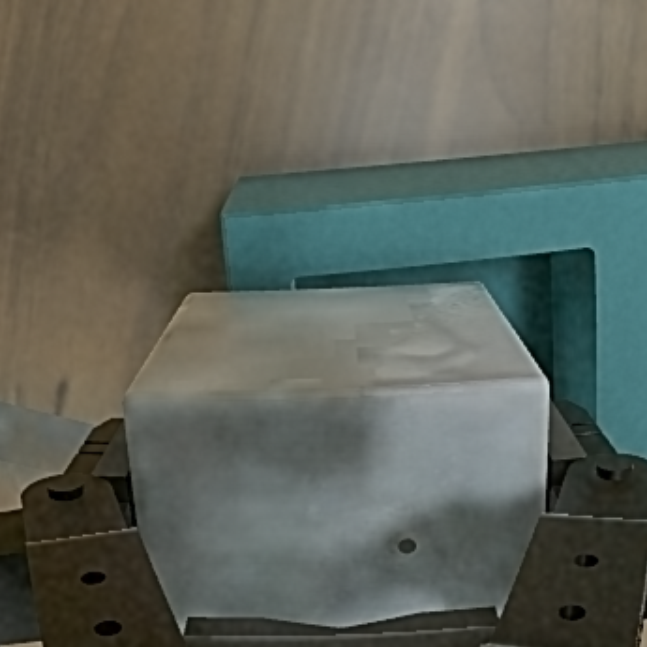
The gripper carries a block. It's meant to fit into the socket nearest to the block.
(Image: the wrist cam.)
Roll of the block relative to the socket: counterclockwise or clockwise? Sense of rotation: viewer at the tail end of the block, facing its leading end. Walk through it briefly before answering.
Across its leading end, its midline runs from [197, 427] to [483, 416]
Matched to the socket, that would run from [197, 432] to [482, 410]
So it's rolled about 2° clockwise
Answer: clockwise
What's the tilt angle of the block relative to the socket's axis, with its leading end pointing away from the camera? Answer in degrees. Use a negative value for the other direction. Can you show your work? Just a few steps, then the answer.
Leading end at [339, 424]
50 mm back along its center line: [342, 564]
If it were straight, that would be at [357, 564]
The difference has a component of 3.3 px closer to the camera
At about 6.08 px/mm, that's 3.3 / 6.08 = 0.5 mm
Its tail end leans asin(0.5 / 50) = 1° that way, so its leading end points farther from the camera
Answer: 1
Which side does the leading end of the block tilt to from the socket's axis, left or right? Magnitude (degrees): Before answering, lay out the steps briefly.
Leading end at [339, 424]
50 mm back along its center line: [342, 564]
If it were straight, that would be at [357, 564]
The difference has a component of 14.0 px left
At about 7.37 px/mm, that's 14.0 / 7.37 = 1.9 mm
Its tail end leans asin(1.9 / 50) = 2° that way, so its leading end points right
Answer: 2° right
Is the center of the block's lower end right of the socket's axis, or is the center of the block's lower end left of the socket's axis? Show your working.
Leading end at [339, 424], socket at [454, 407]
Gap along the axis ≈ 2.6 mm
Pushed straight in, it lands at [339, 418]
Its miss has a component of 113.6 px left
Scale that way ≈ 5.26 px/mm
Offset = 113.6 / 5.26 = 21.6 mm
Answer: left
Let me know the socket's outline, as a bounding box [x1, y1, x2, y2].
[290, 246, 595, 549]
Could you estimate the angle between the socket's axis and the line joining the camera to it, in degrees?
24
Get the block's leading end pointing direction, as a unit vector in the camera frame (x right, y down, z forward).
[0.01, -0.07, 1.00]
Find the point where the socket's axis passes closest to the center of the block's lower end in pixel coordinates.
[456, 412]
